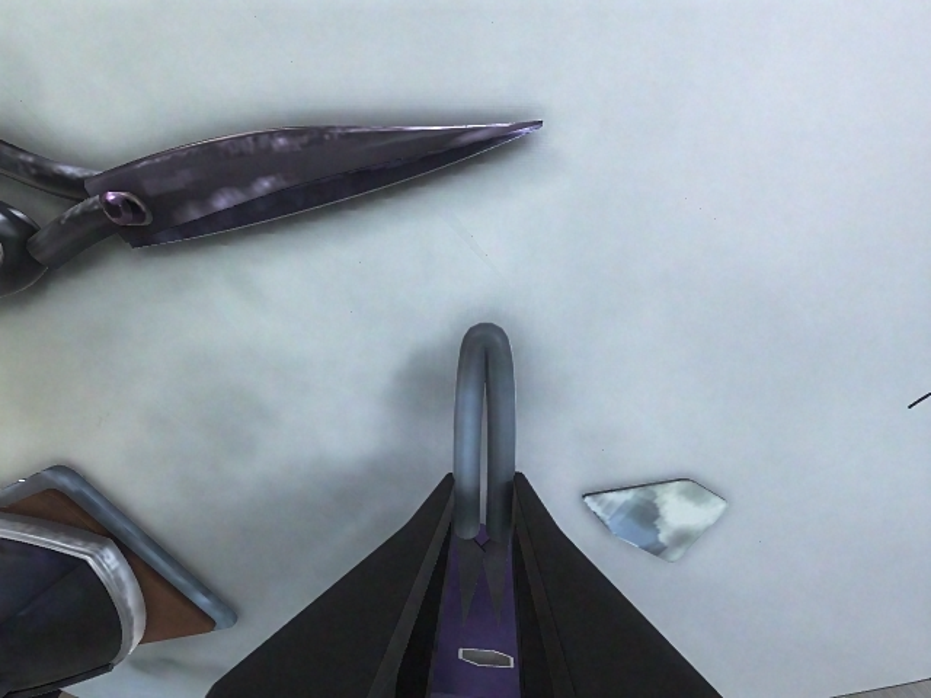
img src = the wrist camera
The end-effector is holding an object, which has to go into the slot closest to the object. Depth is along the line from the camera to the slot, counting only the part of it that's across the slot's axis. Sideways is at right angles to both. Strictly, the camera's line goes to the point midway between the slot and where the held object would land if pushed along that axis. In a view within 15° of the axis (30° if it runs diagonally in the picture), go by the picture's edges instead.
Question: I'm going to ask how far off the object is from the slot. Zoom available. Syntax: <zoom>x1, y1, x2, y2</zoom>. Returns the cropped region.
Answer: <zoom>420, 480, 620, 680</zoom>
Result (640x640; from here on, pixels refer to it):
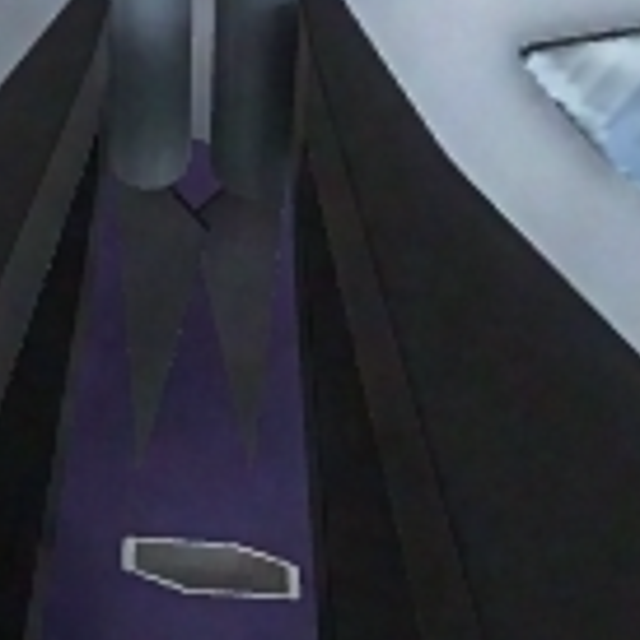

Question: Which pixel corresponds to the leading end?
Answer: (195, 473)

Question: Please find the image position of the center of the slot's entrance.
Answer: (211, 567)

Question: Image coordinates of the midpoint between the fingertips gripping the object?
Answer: (203, 25)

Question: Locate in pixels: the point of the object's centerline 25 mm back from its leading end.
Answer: (198, 291)

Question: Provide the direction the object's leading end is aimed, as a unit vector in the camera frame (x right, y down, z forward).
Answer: [0.00, 0.98, 0.21]

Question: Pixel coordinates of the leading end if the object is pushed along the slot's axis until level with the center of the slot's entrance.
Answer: (185, 493)

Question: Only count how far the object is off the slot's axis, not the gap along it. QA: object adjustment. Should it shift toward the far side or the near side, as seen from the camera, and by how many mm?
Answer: Near side, 4 mm

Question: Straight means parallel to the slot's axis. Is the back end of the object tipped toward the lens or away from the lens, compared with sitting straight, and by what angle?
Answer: Away from the lens, 3°

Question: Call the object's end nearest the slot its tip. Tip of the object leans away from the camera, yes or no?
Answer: No

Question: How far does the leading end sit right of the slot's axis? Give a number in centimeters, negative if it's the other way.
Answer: -0.6

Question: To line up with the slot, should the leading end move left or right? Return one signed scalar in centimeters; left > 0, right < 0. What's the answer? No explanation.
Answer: -0.6

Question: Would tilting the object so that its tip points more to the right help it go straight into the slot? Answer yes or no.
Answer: no

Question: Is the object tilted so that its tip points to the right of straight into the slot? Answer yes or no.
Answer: yes
